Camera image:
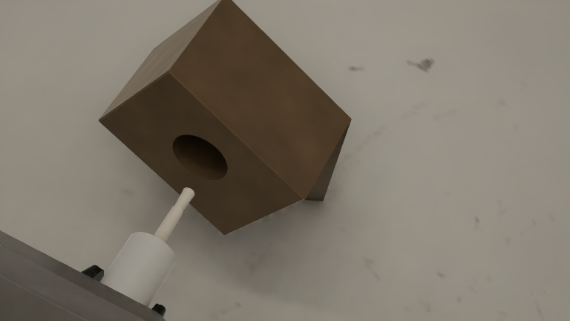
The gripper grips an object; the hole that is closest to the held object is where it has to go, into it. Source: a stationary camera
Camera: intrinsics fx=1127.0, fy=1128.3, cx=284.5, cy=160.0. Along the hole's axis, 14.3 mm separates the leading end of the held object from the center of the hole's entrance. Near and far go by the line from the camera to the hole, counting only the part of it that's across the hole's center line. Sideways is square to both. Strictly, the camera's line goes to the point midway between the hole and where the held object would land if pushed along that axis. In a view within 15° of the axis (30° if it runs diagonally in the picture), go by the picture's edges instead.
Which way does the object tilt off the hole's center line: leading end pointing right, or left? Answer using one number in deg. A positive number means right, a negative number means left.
-1
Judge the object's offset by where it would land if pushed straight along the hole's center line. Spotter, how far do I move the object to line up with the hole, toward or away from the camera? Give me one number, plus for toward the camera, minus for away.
-4 mm
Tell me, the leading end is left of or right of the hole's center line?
Right
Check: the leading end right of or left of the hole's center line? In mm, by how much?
3 mm right
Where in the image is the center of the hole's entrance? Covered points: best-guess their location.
(199, 157)
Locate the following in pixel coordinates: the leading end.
(190, 189)
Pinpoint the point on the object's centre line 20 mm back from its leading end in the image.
(160, 237)
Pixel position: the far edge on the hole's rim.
(190, 171)
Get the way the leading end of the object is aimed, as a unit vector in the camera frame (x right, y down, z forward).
[0.40, -0.70, 0.59]
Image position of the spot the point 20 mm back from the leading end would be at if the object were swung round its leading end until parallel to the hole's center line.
(159, 236)
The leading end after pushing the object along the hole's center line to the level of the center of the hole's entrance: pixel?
(212, 157)
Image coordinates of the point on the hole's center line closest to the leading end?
(178, 189)
